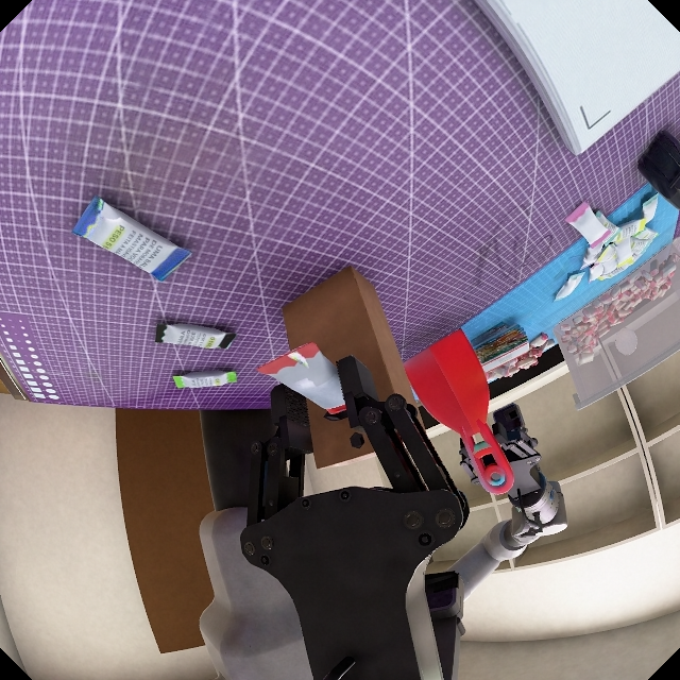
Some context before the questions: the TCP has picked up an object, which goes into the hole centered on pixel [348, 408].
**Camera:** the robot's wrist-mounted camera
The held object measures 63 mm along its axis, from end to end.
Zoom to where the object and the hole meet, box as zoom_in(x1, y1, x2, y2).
zoom_in(200, 280, 440, 520)
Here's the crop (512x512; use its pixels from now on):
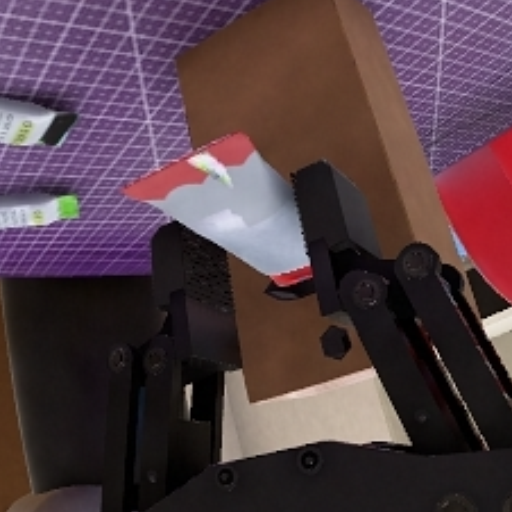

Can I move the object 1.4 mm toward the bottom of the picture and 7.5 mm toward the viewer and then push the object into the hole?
No. That move goes the wrong way. Tilt the object's rear end 13° toward the bottom of the picture, pivoting on its leading end. Shift the object 1.4 mm toward the bottom of the picture and 7.5 mm away from the viewer. Then slide it straight in.

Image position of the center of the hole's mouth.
[316, 273]

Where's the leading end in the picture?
[328, 269]

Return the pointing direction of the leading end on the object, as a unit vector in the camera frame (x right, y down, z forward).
[0.47, 0.47, 0.75]

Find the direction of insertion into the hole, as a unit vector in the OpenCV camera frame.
[0.52, 0.25, 0.82]

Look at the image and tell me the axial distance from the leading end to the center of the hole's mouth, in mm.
7.5

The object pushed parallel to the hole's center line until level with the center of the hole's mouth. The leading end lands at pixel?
[342, 271]

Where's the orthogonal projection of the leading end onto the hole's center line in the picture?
[302, 271]
